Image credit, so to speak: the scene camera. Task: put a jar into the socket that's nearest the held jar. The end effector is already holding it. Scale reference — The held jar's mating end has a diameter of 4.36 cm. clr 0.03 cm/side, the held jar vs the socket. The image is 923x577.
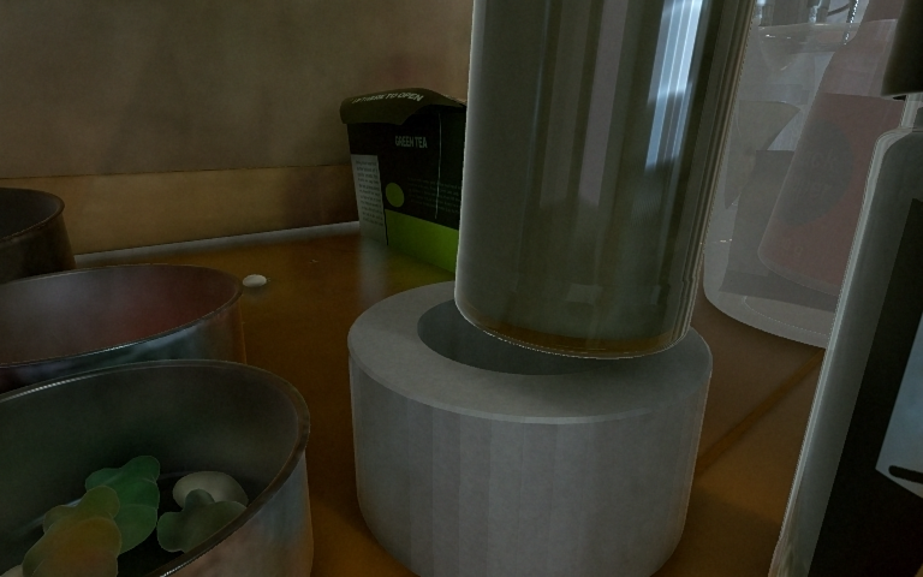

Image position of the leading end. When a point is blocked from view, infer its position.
[565, 314]
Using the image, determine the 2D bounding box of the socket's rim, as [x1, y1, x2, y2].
[416, 292, 635, 374]
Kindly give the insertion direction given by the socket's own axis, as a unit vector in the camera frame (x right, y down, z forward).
[-0.01, 0.95, 0.30]
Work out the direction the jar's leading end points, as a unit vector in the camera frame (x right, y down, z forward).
[-0.06, 0.95, 0.30]
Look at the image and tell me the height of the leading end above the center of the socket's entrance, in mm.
5
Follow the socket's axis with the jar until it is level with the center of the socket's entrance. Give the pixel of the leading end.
[564, 337]
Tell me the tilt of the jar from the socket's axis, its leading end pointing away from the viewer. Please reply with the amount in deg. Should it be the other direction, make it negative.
-0.7
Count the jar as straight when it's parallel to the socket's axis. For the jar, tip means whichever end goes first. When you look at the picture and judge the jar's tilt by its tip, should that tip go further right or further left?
The tip should go further right.
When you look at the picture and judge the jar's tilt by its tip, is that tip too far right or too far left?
The tip is too far left.
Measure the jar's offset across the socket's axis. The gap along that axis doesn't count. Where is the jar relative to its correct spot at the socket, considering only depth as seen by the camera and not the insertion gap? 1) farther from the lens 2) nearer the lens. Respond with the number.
2
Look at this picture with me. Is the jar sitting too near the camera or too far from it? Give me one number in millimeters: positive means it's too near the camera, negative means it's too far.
+5 mm
